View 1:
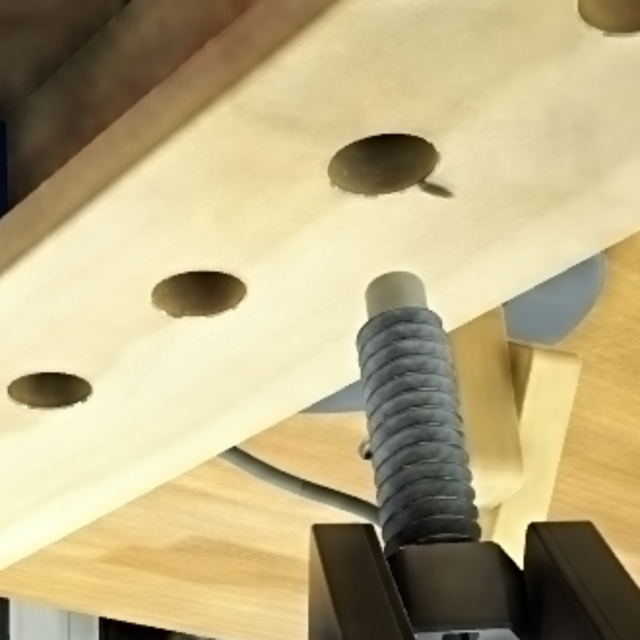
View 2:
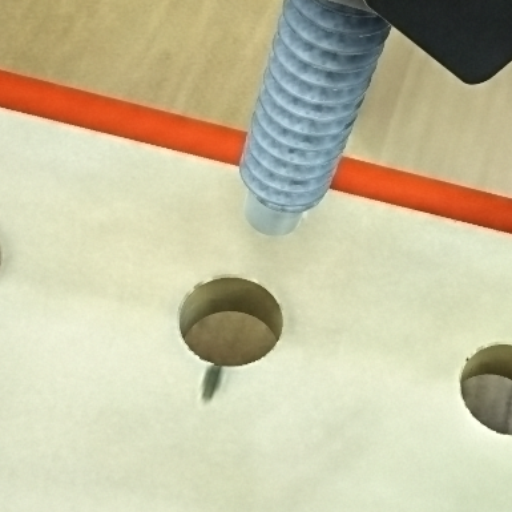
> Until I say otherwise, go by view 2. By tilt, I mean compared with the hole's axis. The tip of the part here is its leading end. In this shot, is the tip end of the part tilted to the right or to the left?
It's tilted to the left.
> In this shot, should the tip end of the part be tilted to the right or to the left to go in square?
It should be tilted to the right.
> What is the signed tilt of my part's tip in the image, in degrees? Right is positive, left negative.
-9°
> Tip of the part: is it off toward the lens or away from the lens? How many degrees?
Toward the lens, 4°
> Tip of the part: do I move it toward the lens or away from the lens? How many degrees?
Away from the lens, 4°
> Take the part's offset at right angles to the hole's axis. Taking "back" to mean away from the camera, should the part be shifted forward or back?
forward
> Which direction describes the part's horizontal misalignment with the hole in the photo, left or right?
Right
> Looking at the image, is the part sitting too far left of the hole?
No
